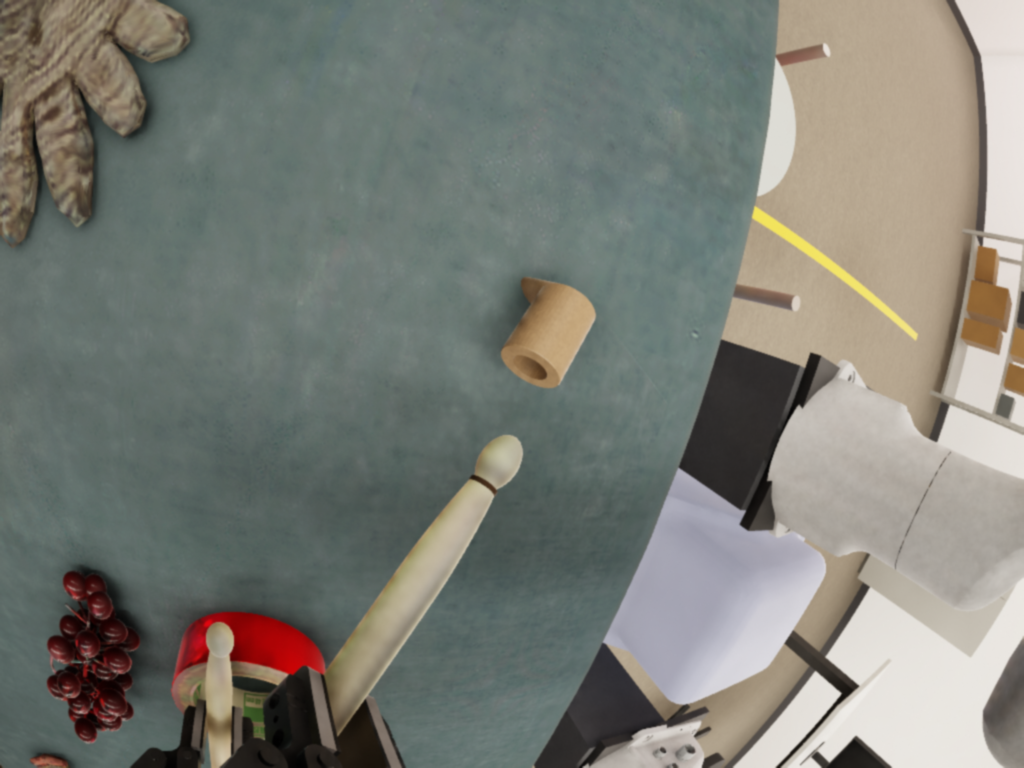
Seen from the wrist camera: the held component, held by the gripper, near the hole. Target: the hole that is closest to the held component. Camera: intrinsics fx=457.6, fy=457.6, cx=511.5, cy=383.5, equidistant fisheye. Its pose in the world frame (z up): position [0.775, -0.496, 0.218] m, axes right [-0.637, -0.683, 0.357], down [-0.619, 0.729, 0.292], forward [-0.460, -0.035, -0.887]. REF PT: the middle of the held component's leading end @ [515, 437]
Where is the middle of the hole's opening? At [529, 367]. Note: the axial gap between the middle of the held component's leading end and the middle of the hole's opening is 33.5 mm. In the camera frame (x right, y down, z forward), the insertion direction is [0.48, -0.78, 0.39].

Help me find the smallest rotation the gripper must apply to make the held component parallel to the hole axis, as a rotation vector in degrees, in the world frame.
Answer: [-1, -2, 4]

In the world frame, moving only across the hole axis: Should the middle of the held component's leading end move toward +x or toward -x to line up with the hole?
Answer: +x

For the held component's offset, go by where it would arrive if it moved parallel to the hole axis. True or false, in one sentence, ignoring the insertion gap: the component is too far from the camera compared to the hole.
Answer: False, it is not too far from the camera.

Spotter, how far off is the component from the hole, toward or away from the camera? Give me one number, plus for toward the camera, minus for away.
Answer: +10.2 mm

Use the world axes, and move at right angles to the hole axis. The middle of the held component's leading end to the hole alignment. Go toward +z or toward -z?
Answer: -z

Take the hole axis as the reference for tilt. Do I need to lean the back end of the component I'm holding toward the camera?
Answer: No.

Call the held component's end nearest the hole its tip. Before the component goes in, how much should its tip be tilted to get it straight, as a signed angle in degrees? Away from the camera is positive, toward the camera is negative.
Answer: -4°

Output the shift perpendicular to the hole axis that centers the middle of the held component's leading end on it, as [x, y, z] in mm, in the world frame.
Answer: [2.3, 5.5, -12.4]

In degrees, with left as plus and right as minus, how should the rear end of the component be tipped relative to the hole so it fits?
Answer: -3°

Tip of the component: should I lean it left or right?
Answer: Left.

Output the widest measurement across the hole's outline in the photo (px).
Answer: 38

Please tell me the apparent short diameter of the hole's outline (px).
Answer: 17

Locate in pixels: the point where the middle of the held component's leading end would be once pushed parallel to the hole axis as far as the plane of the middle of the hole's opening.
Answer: [554, 369]

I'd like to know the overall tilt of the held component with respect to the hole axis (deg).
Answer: 5
